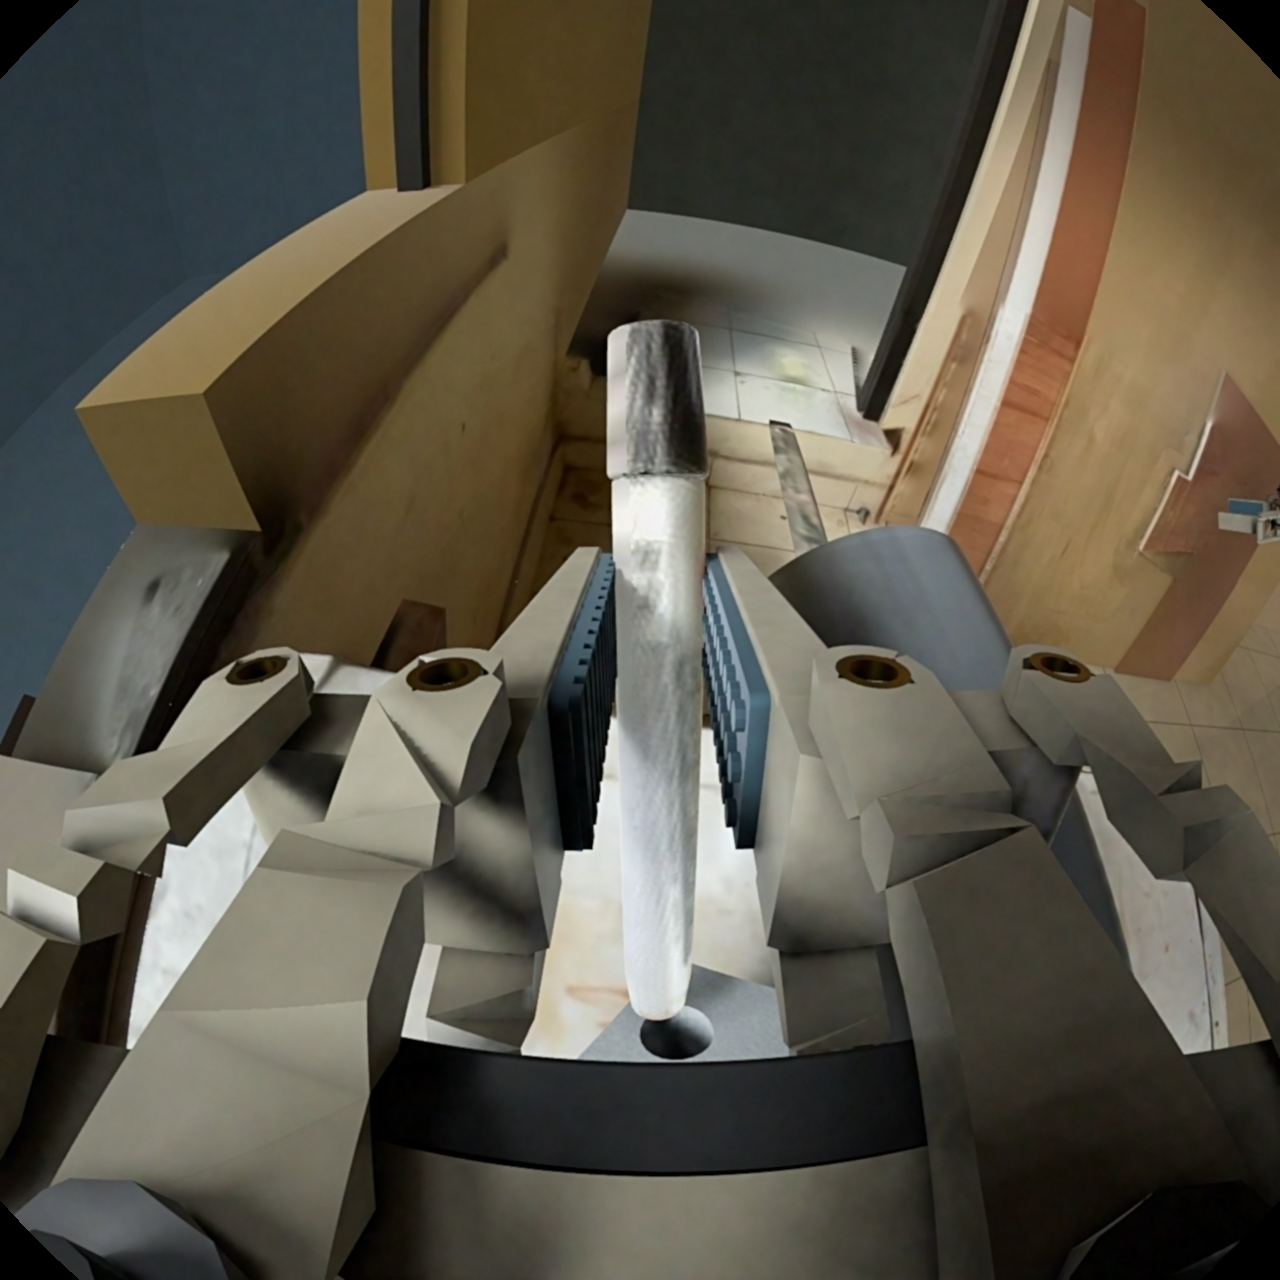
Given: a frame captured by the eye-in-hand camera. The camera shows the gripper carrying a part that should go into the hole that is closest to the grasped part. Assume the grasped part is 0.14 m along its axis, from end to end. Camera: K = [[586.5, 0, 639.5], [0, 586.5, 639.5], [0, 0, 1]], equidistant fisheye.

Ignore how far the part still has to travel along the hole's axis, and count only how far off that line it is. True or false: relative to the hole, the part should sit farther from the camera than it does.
False

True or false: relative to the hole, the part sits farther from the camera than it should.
True

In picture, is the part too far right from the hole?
No

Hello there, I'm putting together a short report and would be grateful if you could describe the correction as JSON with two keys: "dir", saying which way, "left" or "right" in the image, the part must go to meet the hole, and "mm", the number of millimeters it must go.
{"dir": "right", "mm": 4.4}

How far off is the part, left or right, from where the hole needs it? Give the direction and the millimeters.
4.4 mm left
